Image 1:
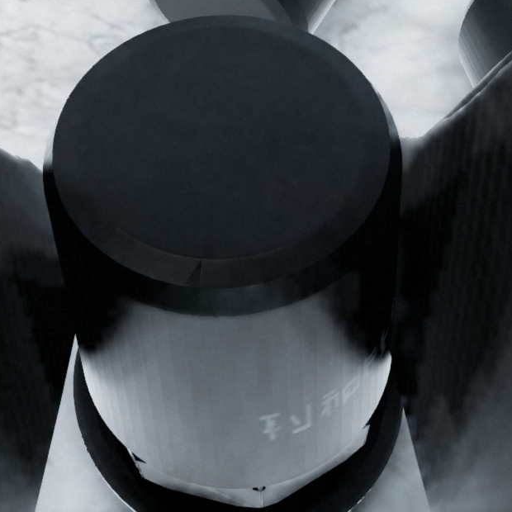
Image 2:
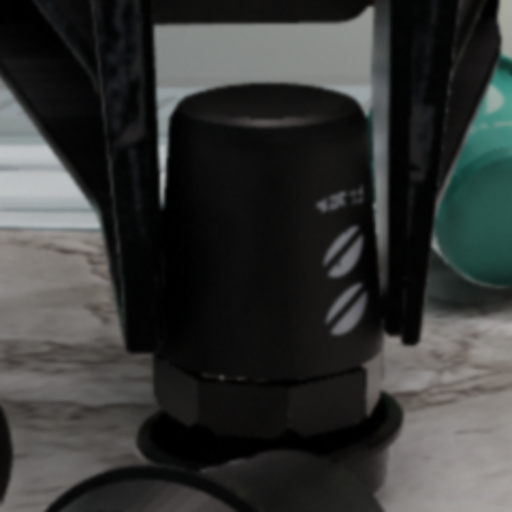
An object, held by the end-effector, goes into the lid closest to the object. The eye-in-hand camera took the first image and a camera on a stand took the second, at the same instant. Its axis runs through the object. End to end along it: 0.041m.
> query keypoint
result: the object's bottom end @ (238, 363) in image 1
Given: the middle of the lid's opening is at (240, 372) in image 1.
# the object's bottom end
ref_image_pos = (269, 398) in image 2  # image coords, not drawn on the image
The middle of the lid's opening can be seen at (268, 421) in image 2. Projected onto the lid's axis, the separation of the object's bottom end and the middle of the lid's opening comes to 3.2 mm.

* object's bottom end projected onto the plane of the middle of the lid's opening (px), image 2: (271, 420)
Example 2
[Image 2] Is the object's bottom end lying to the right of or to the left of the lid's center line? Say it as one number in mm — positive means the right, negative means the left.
0.4
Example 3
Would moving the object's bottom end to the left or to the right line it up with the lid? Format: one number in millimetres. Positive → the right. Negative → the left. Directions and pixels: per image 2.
-0.4
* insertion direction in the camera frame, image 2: [0.10, 0.94, 0.32]
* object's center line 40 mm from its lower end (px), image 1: (220, 140)
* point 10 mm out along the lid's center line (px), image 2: (261, 351)
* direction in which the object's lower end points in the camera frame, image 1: [0.04, 0.55, 0.84]
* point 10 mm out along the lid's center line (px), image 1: (246, 336)
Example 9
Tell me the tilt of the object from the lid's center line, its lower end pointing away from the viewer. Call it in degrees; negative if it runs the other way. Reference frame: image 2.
1
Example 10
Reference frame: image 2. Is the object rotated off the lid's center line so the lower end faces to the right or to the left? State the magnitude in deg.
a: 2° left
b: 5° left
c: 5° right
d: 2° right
b
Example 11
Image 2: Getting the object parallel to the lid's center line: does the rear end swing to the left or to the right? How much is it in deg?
left, 5°
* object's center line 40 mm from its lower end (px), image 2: (268, 108)
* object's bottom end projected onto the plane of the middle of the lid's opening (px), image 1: (236, 374)
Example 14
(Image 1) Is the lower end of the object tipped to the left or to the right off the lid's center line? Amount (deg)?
right, 6°
